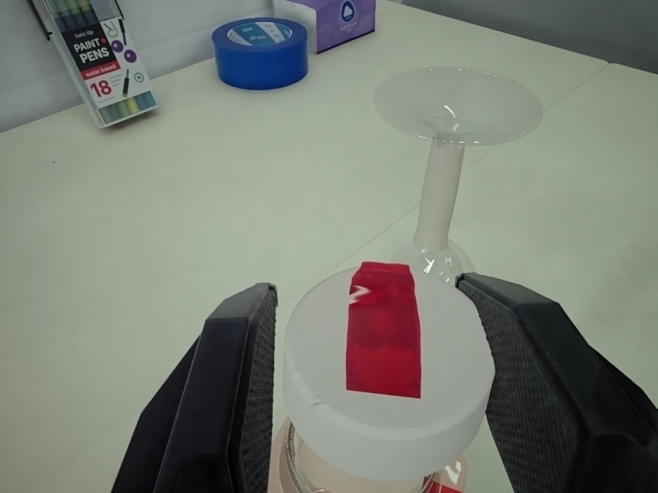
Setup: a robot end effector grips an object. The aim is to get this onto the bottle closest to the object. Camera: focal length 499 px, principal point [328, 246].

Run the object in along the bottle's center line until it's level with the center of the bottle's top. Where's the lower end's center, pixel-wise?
[376, 436]

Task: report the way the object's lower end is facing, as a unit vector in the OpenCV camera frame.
[0.01, 0.72, 0.69]

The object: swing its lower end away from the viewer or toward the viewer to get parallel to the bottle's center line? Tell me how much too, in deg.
toward, 0.9°

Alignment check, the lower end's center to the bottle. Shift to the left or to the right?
left

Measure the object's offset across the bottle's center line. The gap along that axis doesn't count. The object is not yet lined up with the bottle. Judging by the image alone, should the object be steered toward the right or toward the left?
Toward the left

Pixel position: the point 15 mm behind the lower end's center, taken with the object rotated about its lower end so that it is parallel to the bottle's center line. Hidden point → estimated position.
[389, 332]

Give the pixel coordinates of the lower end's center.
[383, 378]

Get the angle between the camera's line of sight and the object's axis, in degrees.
32.0°

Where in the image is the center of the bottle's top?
[362, 433]

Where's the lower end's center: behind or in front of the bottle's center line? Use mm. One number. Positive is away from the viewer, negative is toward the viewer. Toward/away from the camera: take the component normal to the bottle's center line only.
-0.2

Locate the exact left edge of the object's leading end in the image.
[285, 365]
